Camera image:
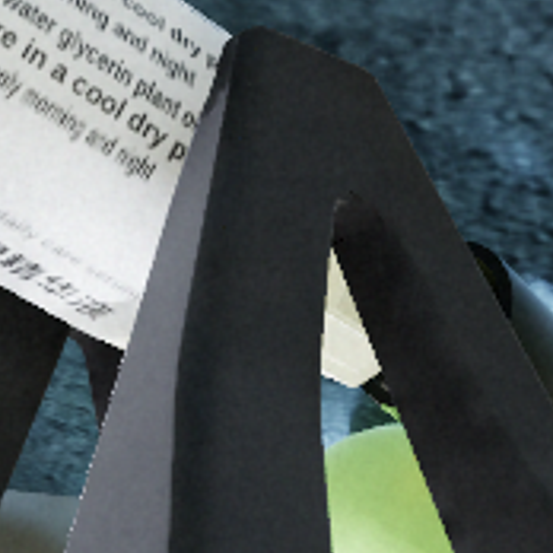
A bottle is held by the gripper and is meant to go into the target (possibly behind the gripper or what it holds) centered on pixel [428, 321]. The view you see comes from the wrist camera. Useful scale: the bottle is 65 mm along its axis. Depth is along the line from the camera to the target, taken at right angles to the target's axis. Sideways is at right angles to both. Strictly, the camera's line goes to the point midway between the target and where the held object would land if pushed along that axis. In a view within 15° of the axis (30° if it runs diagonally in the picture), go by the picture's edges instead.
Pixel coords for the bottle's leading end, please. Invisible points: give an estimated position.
(368, 316)

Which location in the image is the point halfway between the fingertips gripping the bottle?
(188, 119)

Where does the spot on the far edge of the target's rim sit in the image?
(386, 284)

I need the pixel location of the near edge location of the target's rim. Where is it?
(475, 362)

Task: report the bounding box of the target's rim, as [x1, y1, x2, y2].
[361, 251, 499, 395]

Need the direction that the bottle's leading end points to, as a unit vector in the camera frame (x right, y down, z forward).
[0.75, 0.53, 0.39]

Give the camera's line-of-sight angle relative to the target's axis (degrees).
46.2 degrees

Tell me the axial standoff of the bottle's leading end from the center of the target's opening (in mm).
6.3 mm

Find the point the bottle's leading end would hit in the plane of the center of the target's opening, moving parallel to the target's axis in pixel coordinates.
(407, 350)

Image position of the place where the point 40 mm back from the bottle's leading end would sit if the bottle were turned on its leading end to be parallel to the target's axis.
(75, 57)

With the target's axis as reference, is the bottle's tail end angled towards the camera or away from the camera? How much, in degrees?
Away, 5.0 degrees

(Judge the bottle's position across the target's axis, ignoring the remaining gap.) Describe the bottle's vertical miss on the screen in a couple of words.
Too far down

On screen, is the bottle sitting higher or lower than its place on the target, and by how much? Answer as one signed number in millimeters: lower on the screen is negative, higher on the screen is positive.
-3.4 mm

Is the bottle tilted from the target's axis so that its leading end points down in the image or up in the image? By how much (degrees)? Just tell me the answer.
Up, 7.4 degrees
